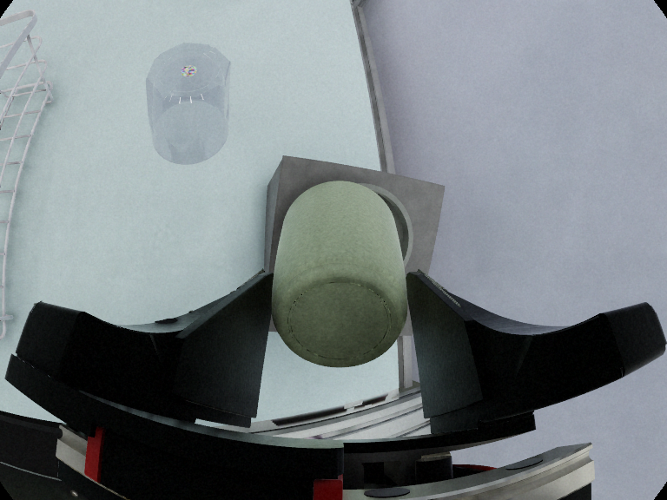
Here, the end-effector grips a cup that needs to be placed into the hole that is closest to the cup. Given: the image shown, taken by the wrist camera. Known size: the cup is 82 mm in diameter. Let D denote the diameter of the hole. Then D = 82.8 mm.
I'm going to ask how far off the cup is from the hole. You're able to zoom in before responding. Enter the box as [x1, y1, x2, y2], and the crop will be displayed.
[160, 80, 460, 380]
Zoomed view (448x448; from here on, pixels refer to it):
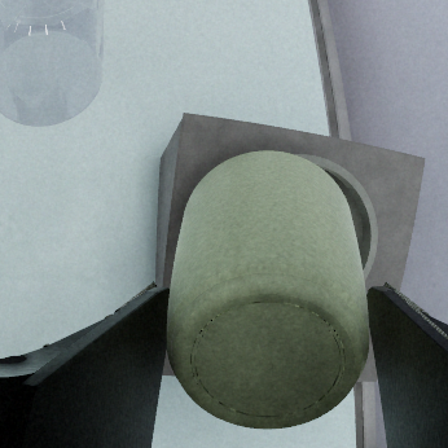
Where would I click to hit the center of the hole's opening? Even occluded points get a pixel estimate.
[298, 242]
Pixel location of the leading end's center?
[267, 235]
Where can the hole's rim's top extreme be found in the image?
[299, 162]
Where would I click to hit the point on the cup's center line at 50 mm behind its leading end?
[267, 286]
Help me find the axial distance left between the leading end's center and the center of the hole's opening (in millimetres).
12 mm
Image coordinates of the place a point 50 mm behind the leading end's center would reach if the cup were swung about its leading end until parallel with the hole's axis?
[296, 260]
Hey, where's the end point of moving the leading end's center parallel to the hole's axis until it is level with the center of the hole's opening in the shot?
[262, 231]
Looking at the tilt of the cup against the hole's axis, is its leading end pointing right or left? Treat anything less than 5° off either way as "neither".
Right
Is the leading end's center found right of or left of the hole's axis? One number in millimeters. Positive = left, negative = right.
19
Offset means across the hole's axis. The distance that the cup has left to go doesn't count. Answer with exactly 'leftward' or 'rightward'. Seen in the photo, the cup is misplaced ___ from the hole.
leftward
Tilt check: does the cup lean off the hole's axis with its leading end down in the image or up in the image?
Up
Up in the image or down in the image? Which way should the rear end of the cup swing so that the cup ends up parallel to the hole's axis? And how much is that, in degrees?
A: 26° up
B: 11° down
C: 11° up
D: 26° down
C
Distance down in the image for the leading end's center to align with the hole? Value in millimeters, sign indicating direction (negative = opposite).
7
